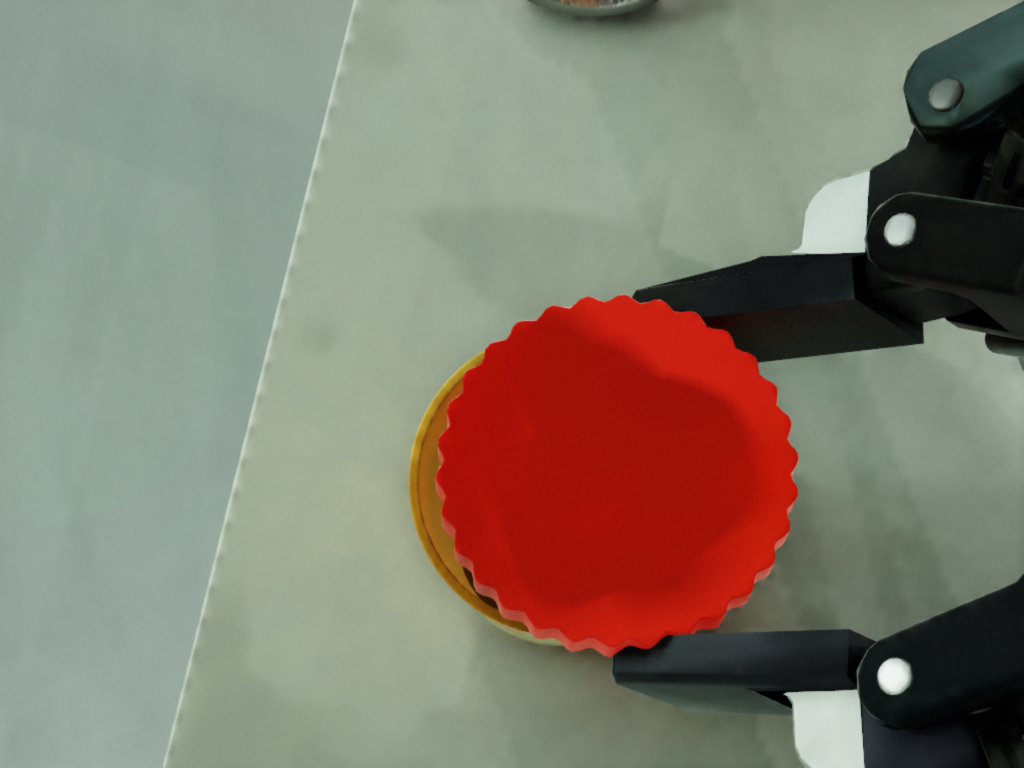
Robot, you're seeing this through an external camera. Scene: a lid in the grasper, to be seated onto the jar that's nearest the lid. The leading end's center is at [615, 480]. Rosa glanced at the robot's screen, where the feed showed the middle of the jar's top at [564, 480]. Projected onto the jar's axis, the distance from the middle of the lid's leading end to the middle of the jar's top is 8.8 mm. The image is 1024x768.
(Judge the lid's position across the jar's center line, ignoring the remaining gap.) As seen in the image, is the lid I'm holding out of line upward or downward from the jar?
downward
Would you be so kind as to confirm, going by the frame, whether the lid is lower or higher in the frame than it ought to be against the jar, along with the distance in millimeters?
Lower, 1.6 mm
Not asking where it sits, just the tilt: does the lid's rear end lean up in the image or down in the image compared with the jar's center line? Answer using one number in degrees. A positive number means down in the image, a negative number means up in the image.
-3
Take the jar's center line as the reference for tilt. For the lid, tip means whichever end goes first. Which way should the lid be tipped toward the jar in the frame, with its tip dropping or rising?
rising
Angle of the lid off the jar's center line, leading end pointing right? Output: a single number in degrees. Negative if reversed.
0
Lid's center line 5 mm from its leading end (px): [616, 471]
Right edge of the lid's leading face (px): [794, 480]
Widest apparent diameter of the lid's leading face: 358 px
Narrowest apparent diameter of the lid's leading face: 344 px
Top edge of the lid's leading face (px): [613, 309]
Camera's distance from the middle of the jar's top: 35.7 cm
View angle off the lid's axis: 14 deg
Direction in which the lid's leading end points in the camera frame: [0.00, 0.28, 0.96]
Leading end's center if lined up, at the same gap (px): [566, 468]
